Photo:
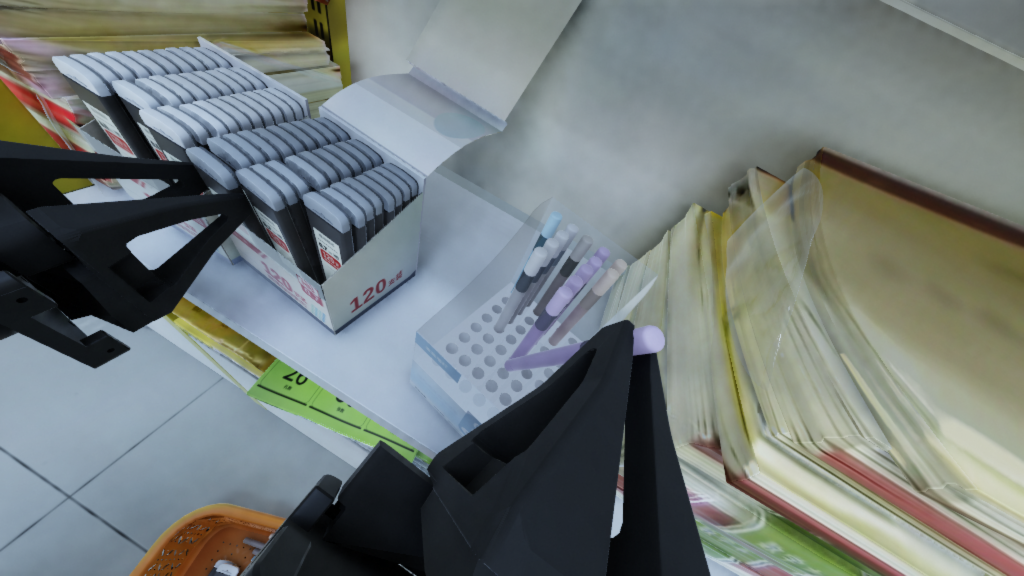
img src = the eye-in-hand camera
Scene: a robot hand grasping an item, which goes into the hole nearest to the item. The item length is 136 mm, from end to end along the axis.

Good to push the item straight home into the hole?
Not yet. Swing the item's upper end 4° to the left and 19° toward the top of the picture, pivoting on its bottom. Then guide it straight in.
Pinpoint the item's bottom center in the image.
(509, 365)
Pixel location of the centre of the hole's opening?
(503, 373)
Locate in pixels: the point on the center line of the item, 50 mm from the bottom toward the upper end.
(539, 360)
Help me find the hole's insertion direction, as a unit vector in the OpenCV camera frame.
[-0.30, 0.60, 0.74]
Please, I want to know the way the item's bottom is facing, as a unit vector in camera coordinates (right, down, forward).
[-0.35, 0.30, 0.89]
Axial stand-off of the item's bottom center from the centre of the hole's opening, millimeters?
14.8 mm
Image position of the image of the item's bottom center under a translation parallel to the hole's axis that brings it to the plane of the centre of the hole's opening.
(503, 373)
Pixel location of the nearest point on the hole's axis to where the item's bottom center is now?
(509, 365)
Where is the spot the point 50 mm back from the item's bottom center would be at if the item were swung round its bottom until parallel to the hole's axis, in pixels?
(534, 332)
